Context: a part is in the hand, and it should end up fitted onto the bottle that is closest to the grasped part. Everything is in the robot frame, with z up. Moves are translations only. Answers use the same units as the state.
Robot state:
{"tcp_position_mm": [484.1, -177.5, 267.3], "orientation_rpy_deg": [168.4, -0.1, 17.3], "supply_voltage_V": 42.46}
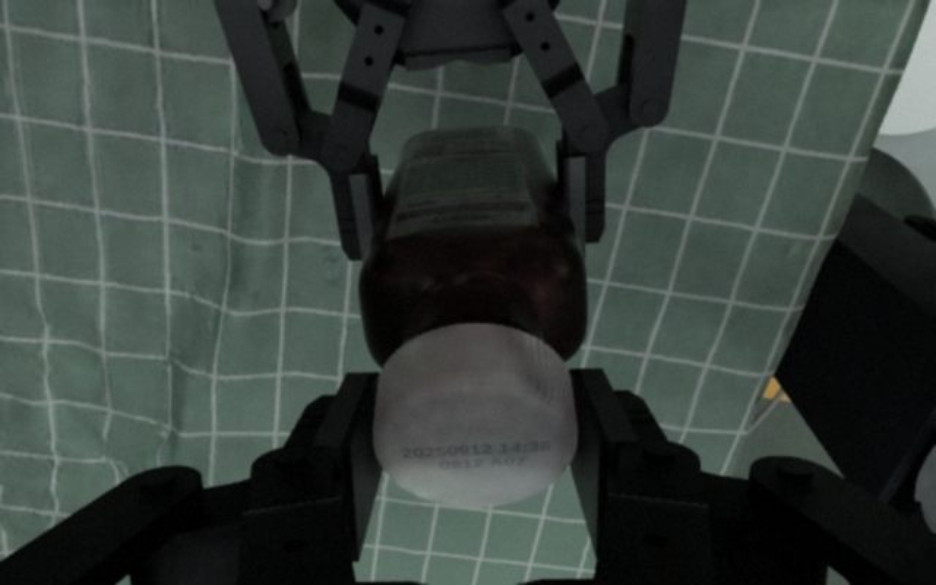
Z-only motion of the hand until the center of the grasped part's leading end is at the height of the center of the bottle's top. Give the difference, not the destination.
[0.0, 0.0, -9.3]
